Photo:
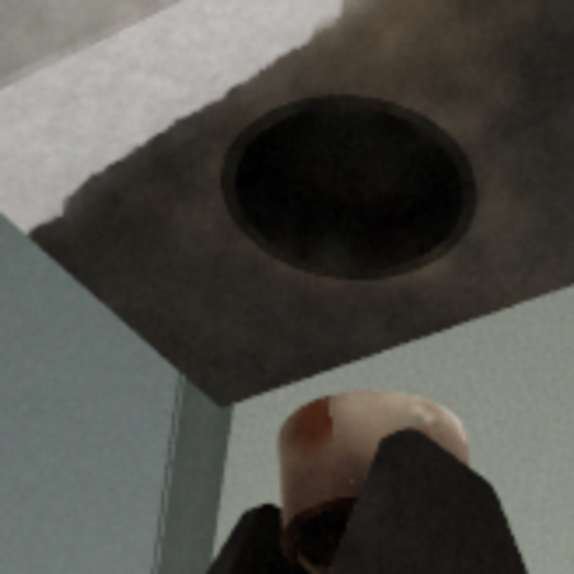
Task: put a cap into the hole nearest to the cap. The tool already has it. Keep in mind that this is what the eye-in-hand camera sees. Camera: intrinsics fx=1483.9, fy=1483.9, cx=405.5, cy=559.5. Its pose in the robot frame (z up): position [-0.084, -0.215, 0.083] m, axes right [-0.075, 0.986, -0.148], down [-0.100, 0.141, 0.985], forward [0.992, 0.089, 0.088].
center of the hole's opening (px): [350, 194]
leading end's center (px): [373, 438]
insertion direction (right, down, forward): [-0.02, -0.87, 0.49]
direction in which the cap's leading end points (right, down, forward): [-0.04, -0.90, 0.43]
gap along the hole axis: 24.4 mm
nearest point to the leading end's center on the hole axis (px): [352, 382]
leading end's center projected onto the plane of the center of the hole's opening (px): [370, 256]
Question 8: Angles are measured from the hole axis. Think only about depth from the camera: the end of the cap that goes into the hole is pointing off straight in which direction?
Toward the camera
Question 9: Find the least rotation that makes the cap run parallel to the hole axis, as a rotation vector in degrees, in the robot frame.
[1, -4, 1]
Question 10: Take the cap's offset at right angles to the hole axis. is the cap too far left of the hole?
no
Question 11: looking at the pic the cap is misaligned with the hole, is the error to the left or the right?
to the right
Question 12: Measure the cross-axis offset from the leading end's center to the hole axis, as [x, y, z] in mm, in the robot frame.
[-7.7, -3.2, -5.1]
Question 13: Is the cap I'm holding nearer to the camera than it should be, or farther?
It's farther than it should be.
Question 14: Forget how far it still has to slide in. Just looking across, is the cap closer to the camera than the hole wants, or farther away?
farther away
